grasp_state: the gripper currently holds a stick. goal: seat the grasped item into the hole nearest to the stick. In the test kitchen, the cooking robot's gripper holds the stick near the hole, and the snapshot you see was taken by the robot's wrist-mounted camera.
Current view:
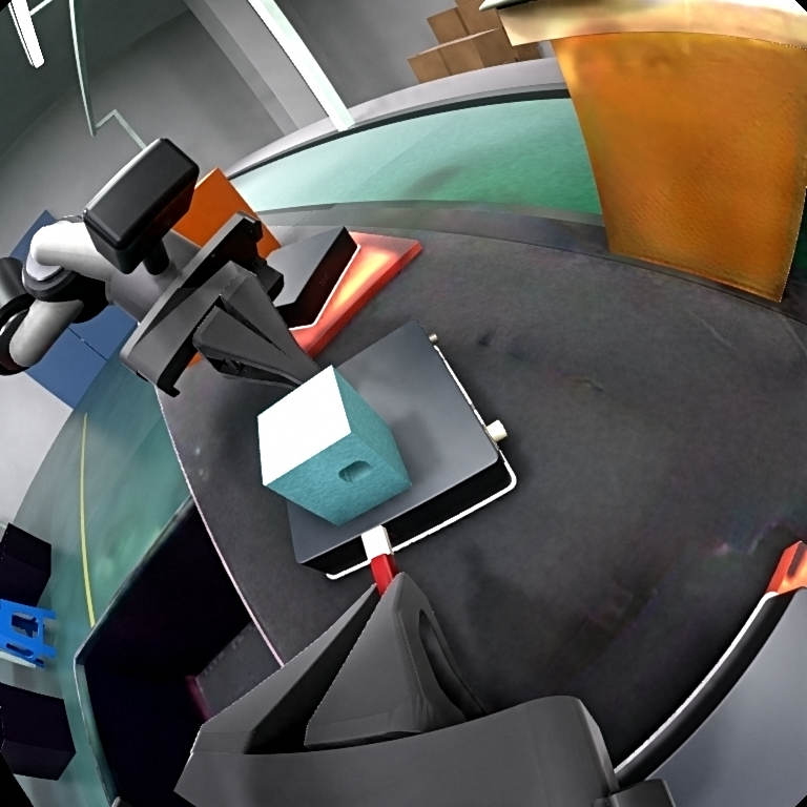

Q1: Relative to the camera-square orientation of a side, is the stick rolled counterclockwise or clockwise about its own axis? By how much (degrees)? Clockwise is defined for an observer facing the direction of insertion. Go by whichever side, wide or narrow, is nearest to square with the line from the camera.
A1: 24° counterclockwise

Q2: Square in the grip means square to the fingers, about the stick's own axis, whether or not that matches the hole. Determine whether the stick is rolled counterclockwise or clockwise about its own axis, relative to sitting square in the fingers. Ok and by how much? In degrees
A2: 0°

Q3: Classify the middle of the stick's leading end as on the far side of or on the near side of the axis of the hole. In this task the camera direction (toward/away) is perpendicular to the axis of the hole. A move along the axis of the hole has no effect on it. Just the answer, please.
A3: far side

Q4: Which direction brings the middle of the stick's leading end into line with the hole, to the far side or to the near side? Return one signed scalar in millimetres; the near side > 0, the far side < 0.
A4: 3.9
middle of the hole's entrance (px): (355, 471)
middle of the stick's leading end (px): (373, 531)
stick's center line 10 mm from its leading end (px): (381, 557)
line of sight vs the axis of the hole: 54°
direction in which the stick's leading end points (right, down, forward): [-0.30, -0.71, 0.64]
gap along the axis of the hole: 23.5 mm
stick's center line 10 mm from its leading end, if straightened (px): (381, 556)
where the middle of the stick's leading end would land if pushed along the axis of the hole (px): (357, 477)
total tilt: 3°
